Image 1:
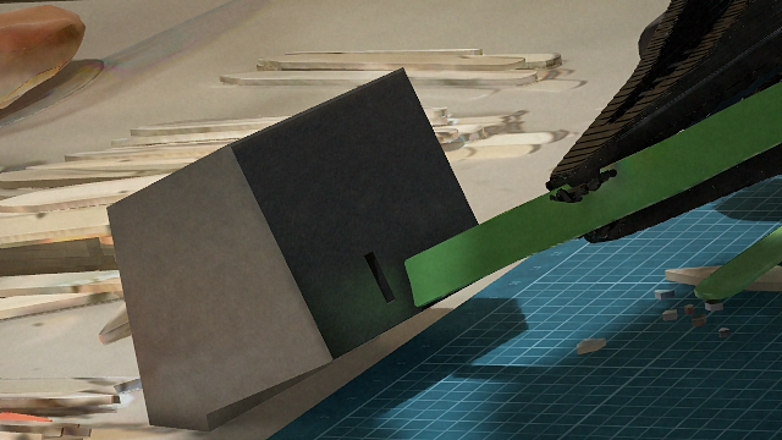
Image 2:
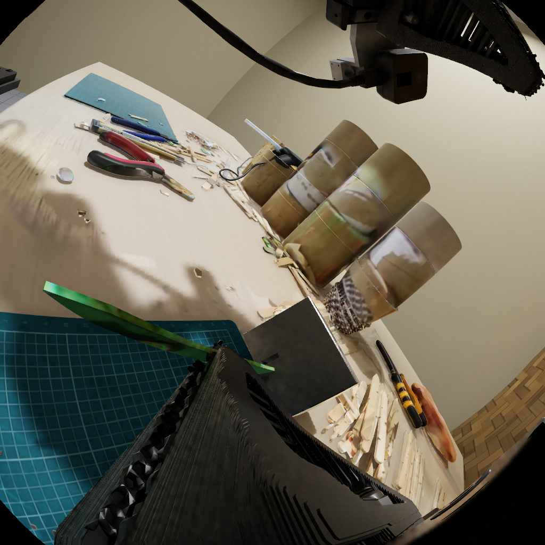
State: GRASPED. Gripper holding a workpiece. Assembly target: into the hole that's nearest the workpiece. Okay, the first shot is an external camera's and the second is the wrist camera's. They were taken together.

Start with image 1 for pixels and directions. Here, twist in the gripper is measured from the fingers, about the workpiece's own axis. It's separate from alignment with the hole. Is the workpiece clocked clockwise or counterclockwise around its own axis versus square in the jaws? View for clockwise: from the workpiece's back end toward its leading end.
clockwise
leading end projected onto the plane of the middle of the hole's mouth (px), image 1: [406, 286]
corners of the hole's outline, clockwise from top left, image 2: [261, 361], [277, 352], [279, 357], [263, 365]
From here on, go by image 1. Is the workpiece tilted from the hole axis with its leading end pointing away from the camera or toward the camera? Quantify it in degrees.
away, 1 deg
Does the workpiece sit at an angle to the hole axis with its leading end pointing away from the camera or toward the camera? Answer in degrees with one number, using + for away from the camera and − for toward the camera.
1
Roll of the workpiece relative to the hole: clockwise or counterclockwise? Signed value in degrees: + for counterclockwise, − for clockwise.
-15
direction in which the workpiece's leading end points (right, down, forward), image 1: [-0.65, 0.32, 0.68]
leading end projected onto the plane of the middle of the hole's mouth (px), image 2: [268, 371]
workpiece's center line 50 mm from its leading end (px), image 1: [593, 199]
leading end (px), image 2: [267, 371]
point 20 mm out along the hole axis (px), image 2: [254, 354]
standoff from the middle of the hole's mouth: 1.6 mm
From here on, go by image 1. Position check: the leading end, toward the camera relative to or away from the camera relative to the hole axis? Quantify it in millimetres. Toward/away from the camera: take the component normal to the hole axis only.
away, 5.9 mm
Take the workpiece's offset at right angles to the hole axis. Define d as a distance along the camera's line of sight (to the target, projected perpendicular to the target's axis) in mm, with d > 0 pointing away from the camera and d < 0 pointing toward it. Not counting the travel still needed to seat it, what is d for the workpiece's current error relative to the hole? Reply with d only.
5.9
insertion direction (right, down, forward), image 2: [0.37, 0.43, 0.82]
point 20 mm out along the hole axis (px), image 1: [450, 246]
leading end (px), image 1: [412, 284]
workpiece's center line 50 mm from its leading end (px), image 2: [215, 357]
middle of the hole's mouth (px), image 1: [380, 277]
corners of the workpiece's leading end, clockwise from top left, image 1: [402, 261], [408, 260], [422, 306], [415, 307]
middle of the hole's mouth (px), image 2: [270, 359]
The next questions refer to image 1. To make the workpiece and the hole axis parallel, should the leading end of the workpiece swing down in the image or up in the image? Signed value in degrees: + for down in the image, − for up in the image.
-1
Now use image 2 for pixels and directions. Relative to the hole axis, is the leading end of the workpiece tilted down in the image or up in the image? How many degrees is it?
down, 1 deg
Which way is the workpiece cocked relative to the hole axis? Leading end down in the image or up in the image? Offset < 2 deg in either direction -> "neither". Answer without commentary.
neither
